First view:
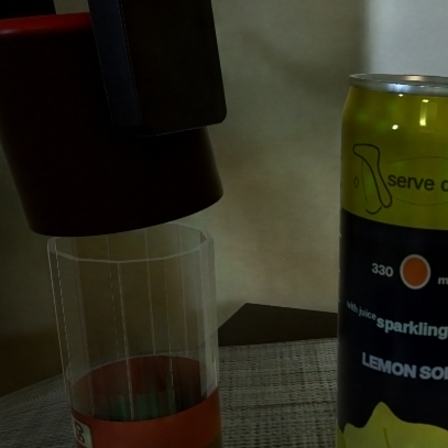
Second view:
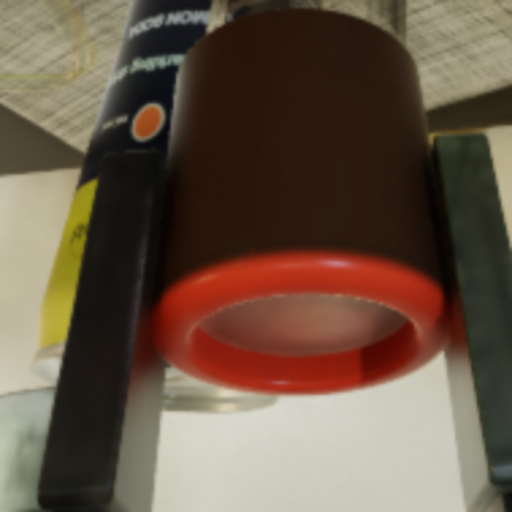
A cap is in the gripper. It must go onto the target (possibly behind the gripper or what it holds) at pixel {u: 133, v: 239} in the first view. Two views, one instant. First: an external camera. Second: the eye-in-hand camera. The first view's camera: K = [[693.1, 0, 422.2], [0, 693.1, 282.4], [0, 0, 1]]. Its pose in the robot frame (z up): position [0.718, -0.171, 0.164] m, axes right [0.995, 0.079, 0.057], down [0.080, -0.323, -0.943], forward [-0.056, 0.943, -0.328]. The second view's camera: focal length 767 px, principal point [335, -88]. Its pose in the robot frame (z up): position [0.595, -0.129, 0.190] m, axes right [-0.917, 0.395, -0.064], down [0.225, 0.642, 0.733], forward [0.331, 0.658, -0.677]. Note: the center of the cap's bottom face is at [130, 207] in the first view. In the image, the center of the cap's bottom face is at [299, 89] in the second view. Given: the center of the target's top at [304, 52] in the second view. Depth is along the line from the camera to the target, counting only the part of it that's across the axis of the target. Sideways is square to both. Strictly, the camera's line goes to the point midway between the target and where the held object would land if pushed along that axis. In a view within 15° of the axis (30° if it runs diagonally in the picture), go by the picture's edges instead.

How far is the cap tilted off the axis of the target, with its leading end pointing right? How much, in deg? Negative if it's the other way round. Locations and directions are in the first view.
9
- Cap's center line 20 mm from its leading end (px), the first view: [106, 111]
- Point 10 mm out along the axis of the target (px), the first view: [129, 193]
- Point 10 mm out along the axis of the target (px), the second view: [298, 107]
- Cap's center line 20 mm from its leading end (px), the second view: [298, 209]
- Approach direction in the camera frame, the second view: [0.06, -0.73, 0.68]
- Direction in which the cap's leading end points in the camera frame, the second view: [-0.03, -0.65, 0.76]
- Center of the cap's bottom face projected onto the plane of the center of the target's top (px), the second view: [303, 51]
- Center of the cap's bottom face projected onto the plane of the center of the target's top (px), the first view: [133, 239]
